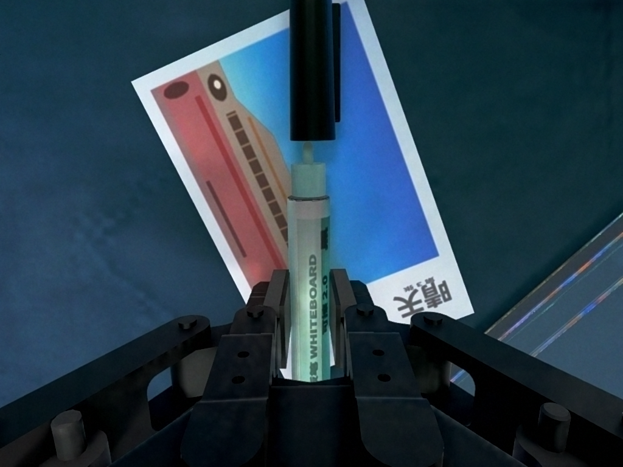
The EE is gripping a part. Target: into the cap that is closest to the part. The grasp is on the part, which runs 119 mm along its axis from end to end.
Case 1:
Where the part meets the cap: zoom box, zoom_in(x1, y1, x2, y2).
zoom_in(220, 100, 370, 250)
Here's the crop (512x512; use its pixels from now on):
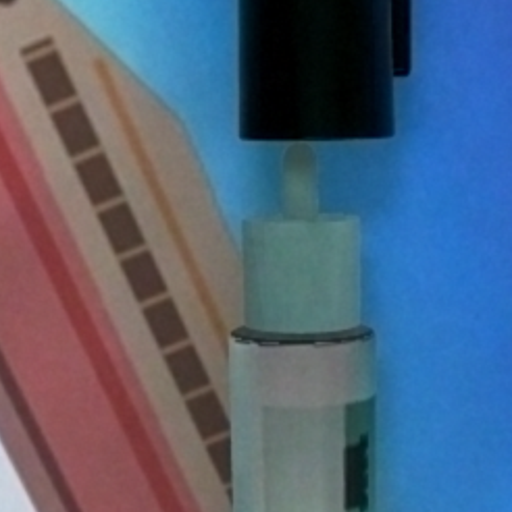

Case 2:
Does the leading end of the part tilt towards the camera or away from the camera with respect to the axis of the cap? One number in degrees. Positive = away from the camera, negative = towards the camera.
0.6

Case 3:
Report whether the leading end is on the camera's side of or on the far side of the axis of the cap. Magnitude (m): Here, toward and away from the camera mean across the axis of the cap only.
Hard to tell from this view: probably between 0.0060 m to the camera's side and 0.0220 m to the far side. A closer look or another angle would help.
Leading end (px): [299, 142]
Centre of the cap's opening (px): [316, 138]
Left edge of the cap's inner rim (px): [249, 139]
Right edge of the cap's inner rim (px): [384, 137]
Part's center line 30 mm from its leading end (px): [303, 421]
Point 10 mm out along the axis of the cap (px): [318, 234]
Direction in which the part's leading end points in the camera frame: [-0.01, -0.97, -0.25]
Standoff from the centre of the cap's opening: 0.0003 m
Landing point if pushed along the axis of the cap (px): [299, 138]
